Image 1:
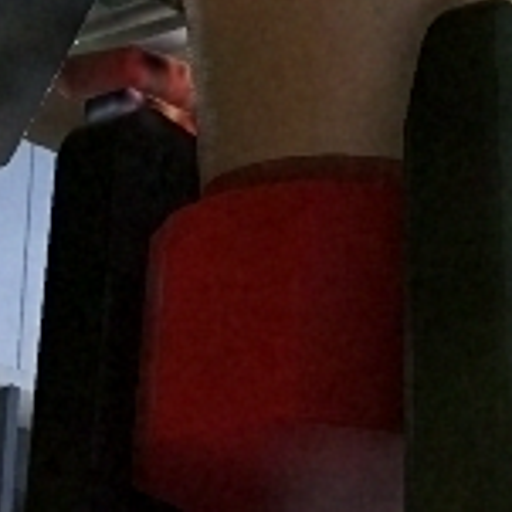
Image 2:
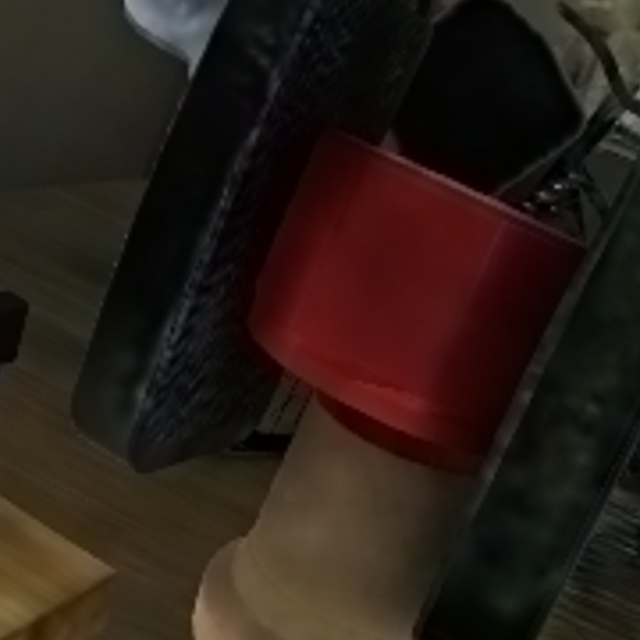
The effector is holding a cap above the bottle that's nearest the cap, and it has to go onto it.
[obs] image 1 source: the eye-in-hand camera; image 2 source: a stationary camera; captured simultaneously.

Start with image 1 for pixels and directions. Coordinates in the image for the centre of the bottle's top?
(338, 201)
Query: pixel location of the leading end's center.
(331, 259)
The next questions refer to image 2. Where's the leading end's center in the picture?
(395, 384)
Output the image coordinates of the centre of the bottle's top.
(426, 421)
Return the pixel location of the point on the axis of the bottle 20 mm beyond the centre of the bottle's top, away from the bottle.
(517, 175)
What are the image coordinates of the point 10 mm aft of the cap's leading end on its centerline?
(450, 260)
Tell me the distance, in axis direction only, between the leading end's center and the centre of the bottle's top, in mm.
3
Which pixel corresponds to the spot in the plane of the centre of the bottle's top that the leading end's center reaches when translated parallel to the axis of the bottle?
(384, 417)
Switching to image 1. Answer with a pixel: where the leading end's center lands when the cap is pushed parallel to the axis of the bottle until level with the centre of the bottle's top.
(332, 220)
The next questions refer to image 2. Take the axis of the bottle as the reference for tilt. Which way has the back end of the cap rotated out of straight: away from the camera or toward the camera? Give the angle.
Away from the camera, 5°
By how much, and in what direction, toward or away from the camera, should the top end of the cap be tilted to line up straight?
5° toward the camera
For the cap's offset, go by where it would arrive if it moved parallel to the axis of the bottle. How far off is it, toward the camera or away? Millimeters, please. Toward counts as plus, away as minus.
+2 mm
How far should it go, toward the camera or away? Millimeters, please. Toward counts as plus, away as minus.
-2 mm
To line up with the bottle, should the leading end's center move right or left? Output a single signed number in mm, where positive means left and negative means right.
-3
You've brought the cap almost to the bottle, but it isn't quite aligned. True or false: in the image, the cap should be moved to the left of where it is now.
False
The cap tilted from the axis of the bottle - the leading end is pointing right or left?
left
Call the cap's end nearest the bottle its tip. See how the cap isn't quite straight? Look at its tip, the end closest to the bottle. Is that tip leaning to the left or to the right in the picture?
Left
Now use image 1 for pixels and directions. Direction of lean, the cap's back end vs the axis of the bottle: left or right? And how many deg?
1° left
